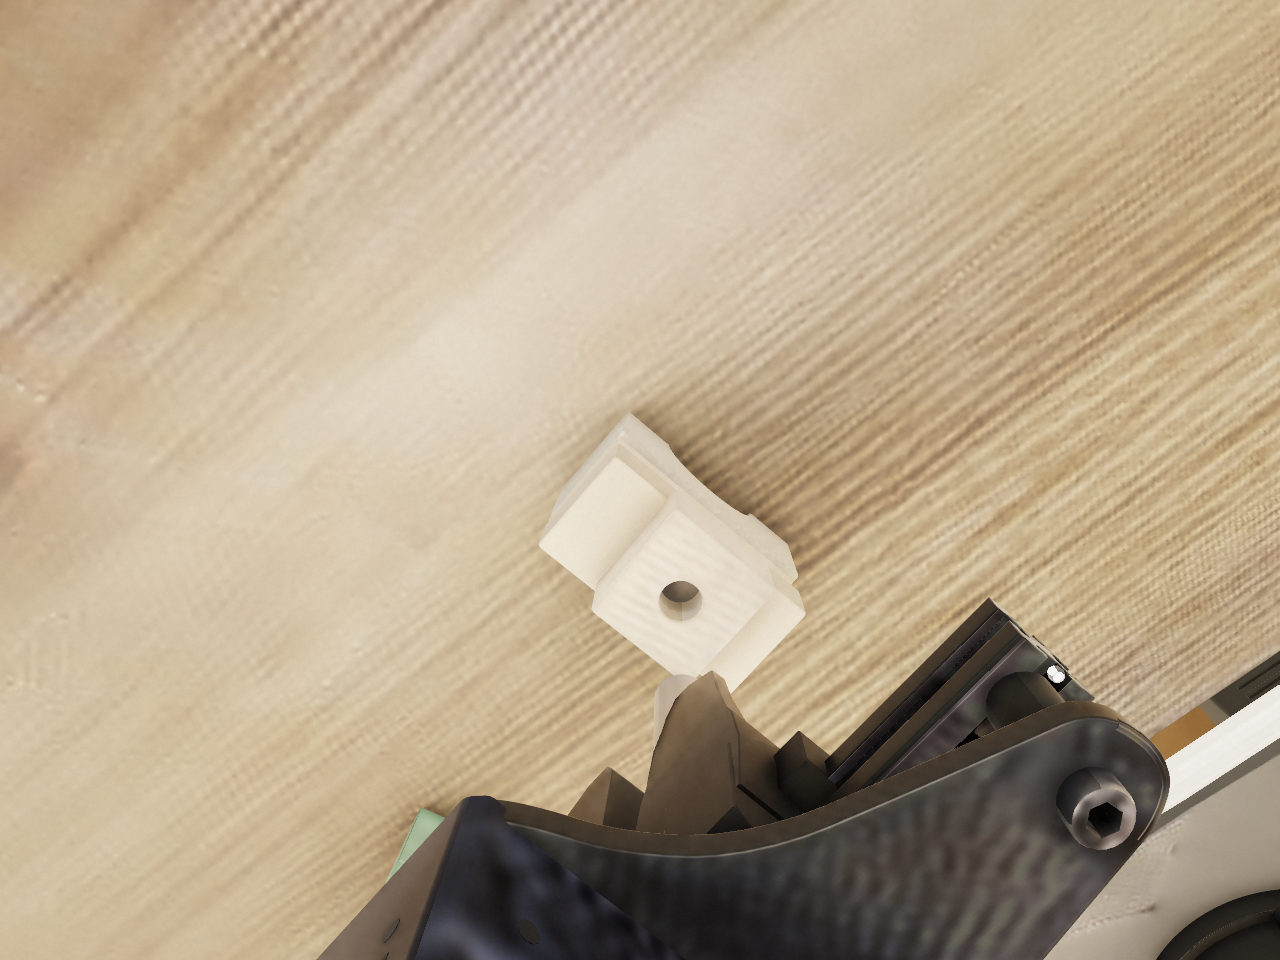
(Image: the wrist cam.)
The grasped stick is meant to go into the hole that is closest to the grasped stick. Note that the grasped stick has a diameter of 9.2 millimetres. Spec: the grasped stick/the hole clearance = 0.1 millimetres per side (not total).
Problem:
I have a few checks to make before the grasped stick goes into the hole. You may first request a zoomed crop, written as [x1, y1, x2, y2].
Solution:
[540, 460, 850, 770]
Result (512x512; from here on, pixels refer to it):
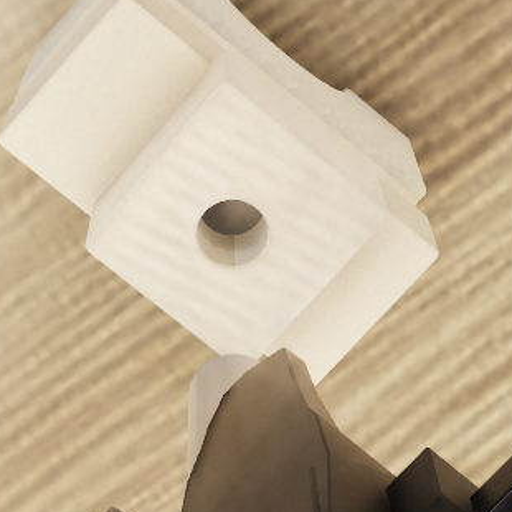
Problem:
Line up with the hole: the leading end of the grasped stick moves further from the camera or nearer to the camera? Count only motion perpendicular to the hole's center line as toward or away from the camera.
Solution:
further
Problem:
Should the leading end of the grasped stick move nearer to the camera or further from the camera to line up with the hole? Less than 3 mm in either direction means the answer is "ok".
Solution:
further
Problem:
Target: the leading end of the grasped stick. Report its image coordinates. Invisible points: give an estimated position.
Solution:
(234, 394)
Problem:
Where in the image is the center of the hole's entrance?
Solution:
(232, 235)
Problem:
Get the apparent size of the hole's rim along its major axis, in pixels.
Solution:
72 px
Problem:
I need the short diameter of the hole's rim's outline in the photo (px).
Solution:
67 px
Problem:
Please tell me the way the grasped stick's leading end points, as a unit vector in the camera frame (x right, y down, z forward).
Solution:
[0.02, -0.24, 0.97]
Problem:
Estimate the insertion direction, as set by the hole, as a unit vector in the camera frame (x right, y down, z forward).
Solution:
[0.03, -0.24, 0.97]
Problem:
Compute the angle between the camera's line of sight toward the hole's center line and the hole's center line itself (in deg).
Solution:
21 degrees
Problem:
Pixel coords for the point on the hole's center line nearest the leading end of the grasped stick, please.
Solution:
(237, 436)
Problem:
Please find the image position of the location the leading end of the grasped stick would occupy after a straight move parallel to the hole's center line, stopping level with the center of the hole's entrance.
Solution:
(230, 202)
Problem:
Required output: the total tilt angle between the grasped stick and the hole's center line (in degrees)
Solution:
1 degree
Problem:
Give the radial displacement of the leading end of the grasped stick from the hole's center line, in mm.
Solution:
4.7 mm
